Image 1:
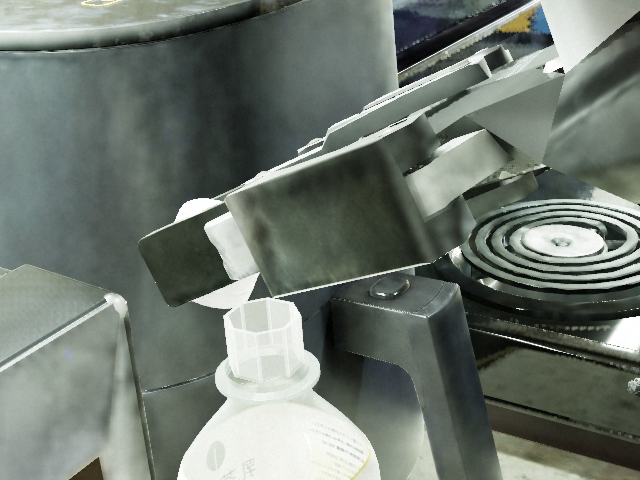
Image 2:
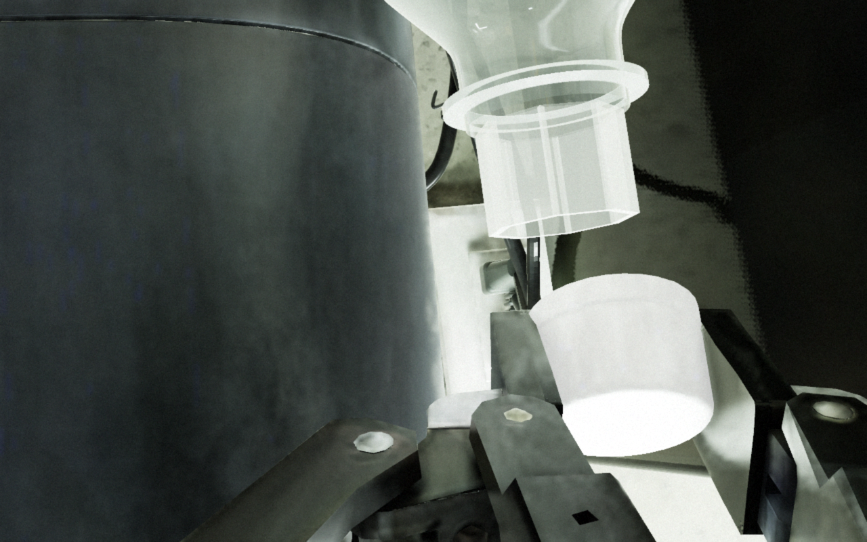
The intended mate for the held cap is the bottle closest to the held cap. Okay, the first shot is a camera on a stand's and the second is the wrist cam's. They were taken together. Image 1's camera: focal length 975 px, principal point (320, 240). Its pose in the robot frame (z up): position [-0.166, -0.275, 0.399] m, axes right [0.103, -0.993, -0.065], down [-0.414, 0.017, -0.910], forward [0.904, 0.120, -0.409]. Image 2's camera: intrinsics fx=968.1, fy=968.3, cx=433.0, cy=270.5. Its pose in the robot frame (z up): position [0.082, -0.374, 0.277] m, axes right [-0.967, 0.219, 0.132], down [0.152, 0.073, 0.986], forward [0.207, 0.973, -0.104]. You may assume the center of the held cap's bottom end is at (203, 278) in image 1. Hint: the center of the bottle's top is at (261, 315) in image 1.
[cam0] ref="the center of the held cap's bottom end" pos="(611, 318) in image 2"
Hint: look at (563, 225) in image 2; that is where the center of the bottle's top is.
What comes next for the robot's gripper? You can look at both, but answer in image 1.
Tilt the held cap's back end 27 degrees to the left and 7 degrees away from the viewer, pivoting on its leading end. Move the held cap 16.1 mm to the right. Then slide it straight on.
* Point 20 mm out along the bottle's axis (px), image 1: (255, 256)
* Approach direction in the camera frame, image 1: [0.07, 0.91, 0.41]
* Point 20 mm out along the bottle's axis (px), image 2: (581, 350)
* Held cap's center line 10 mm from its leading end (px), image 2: (618, 370)
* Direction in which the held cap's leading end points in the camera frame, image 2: [-0.02, -0.84, 0.54]
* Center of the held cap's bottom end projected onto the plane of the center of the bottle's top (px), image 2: (597, 231)
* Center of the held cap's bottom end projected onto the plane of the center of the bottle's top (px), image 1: (209, 323)

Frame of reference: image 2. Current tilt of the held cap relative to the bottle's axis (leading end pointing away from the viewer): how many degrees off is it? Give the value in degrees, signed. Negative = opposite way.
27

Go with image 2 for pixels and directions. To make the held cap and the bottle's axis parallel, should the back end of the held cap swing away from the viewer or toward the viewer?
Away
